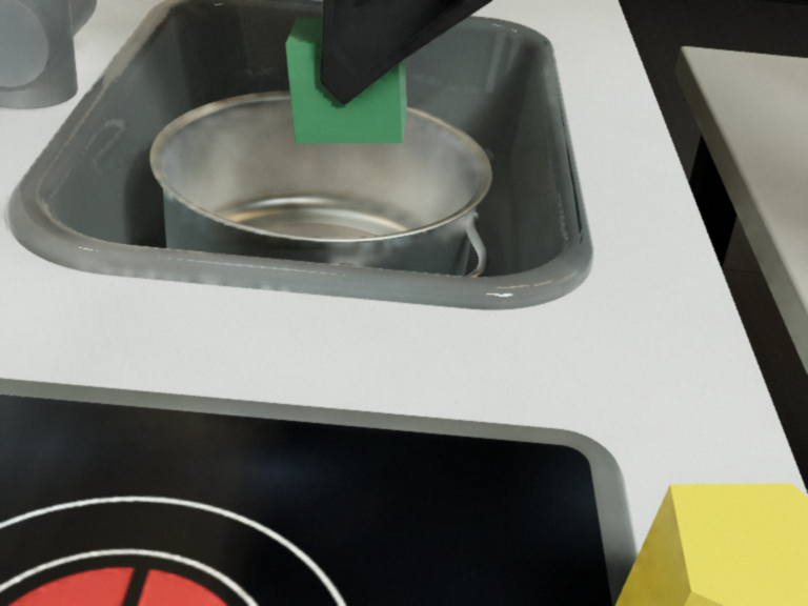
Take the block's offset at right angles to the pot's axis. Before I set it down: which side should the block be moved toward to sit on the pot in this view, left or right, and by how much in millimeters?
Left, 9.8 millimeters
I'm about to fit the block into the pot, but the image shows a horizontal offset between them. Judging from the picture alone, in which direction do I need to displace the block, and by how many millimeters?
Left, 9.8 mm.
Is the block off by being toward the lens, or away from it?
Away from the lens, 10.5 mm.
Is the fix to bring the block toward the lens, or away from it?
Toward the lens, 10.5 mm.
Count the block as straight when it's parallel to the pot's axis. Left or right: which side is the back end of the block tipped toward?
Left
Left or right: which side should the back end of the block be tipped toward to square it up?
Right
